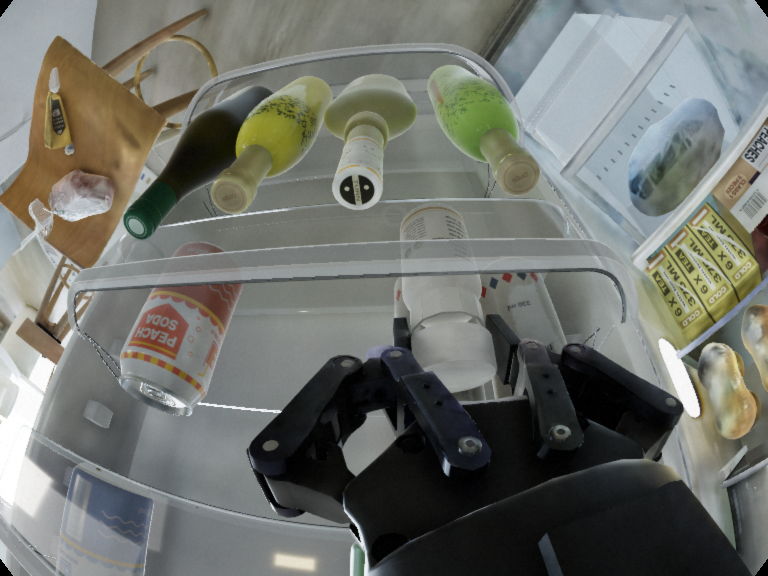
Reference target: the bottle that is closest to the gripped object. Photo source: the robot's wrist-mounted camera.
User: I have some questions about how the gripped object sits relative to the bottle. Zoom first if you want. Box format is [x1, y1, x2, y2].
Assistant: [390, 260, 520, 390]
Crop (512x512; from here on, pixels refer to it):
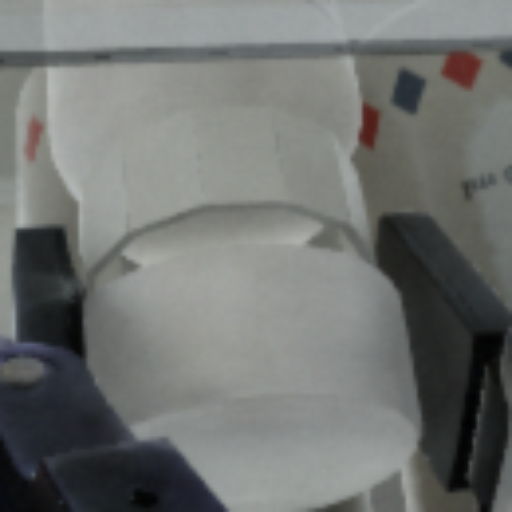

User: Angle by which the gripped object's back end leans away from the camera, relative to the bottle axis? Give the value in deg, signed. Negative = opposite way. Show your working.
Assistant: Leading end at [231, 333]
10 mm back along its center line: [240, 403]
If it were straight, that would be at [239, 401]
The difference has a component of 2.8 px farther from the camera
At about 3.79 px/mm, that's 2.8 / 3.79 = 0.7 mm
Its back end leans asin(0.7 / 10) = 4° that way, so its leading end points closer to the camera
Answer: +4

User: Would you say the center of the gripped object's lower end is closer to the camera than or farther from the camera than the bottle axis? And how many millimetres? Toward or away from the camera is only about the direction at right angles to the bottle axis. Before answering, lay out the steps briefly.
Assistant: Leading end at [231, 333], bottle at [229, 294]
Gap along the axis ≈ 3.4 mm
Pushed straight on, it lands at [228, 311]
Its miss has a component of 16.6 px farther from the camera
Scale that way ≈ 4.2 px/mm
Offset = 16.6 / 4.2 = 4.0 mm
Answer: 4.0 mm farther
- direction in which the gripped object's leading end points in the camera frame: [-0.01, -0.79, 0.62]
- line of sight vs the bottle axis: 57°
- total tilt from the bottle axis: 4°
